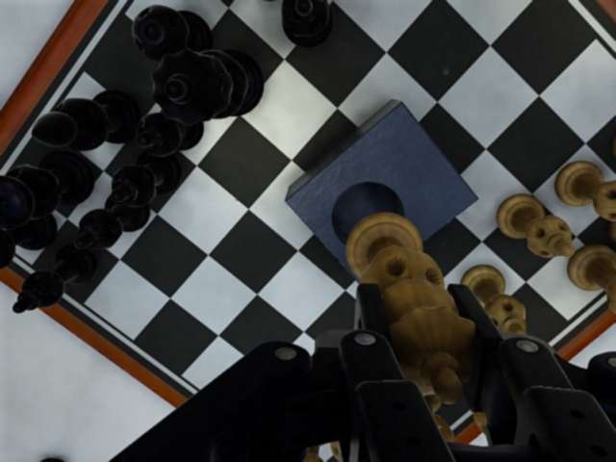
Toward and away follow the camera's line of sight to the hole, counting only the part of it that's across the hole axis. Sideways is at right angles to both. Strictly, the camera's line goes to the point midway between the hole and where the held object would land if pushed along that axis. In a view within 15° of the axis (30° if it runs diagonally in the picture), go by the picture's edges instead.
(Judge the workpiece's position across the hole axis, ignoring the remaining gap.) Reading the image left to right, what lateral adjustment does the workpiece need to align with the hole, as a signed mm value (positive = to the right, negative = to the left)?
-1.9 mm
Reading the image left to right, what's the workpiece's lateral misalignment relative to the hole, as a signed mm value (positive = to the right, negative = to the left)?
+1.9 mm
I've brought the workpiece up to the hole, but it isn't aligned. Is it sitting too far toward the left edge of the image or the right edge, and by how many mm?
The right edge, 1.9 mm
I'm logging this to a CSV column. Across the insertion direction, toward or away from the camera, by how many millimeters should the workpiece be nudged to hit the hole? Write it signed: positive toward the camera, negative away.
6.7
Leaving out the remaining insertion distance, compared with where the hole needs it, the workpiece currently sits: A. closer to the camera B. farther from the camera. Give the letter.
B
